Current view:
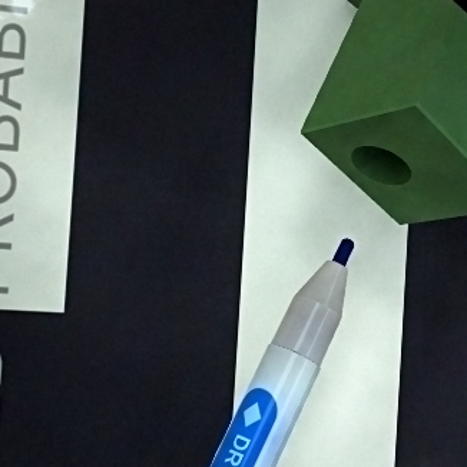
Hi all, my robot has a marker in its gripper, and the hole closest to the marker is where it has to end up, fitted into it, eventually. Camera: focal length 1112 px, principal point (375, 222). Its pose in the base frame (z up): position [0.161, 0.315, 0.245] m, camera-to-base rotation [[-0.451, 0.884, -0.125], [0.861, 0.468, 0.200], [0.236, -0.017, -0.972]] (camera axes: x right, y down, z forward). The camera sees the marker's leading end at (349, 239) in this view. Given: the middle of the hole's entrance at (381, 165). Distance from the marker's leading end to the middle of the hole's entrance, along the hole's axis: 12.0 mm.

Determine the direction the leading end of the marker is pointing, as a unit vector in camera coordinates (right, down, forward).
[0.40, -0.87, 0.29]
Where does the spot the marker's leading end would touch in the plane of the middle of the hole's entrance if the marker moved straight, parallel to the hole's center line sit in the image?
(373, 183)
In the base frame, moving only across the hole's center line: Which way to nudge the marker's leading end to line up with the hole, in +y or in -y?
-y
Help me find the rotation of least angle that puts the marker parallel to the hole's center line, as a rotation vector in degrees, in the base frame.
[0, -11, 0]
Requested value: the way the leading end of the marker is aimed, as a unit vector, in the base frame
[-0.99, 0.00, -0.17]
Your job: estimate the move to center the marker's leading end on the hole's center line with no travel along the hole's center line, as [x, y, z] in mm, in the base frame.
[-2.3, -1.3, 5.9]
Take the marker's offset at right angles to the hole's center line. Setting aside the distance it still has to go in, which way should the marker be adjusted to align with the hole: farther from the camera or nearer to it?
Nearer
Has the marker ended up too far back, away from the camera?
Yes
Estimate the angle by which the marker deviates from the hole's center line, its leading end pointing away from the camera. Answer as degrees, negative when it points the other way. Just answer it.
-11
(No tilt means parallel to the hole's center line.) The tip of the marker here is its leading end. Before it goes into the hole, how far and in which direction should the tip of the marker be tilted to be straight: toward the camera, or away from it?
11° away from the camera
